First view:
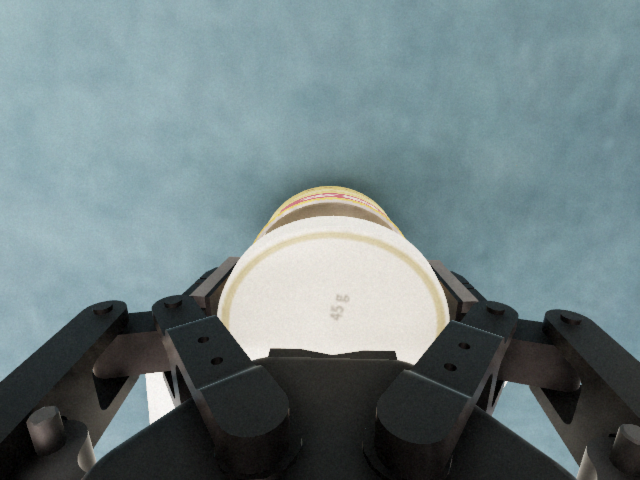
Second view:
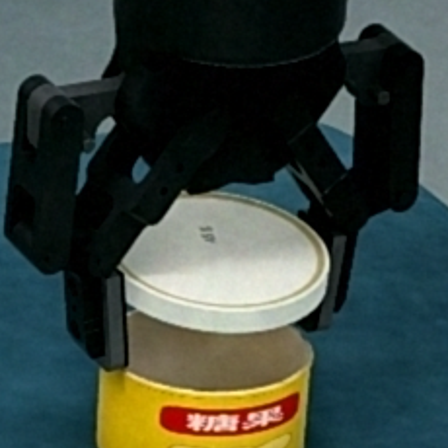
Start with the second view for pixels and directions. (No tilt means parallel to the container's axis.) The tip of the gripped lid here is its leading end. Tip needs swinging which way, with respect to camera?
Toward the camera.

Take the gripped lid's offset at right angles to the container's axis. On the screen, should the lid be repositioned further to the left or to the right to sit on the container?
It should be repositioned further to the left.

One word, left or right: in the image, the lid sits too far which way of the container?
right

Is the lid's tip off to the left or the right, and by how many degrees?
The left, 3°

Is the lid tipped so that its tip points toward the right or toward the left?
Its tip points toward the left.

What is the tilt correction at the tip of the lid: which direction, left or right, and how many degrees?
Right, 3°
